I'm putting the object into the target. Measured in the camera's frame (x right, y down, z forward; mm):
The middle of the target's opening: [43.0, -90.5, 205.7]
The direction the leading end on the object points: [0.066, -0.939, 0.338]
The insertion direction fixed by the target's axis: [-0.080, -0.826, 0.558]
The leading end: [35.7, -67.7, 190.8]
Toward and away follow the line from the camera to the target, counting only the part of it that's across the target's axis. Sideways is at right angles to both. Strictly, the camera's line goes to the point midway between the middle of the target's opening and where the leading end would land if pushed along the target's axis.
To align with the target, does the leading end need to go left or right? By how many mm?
Right, 8.8 mm
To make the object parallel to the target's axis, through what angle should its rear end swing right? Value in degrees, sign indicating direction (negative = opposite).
13
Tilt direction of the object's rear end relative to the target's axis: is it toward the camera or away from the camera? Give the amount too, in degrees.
Away, 10 degrees
